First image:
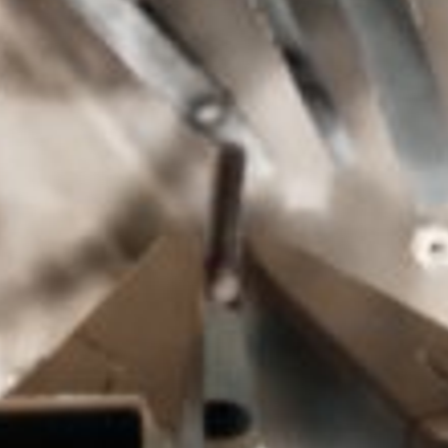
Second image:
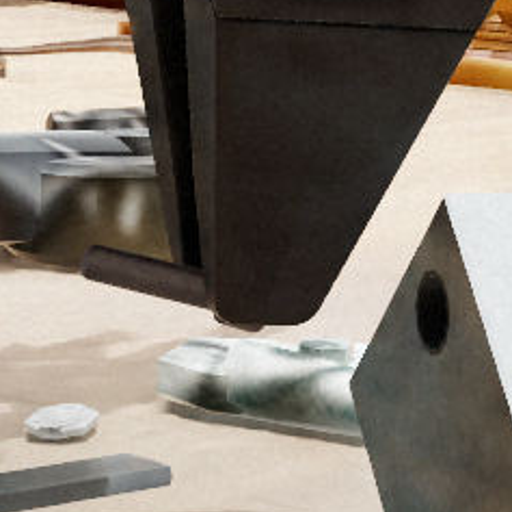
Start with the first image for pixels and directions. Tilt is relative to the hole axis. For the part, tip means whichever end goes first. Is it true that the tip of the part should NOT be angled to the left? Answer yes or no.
yes

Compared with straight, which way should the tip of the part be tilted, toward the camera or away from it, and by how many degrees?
Toward the camera, 14°

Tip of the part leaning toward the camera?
No

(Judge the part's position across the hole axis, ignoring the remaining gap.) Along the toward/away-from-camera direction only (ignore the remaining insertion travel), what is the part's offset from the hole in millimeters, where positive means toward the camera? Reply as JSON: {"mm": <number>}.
{"mm": 1.7}

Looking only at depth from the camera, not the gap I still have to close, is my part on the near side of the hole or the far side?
It's on the near side.

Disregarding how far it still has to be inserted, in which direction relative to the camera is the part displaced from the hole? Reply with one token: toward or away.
toward
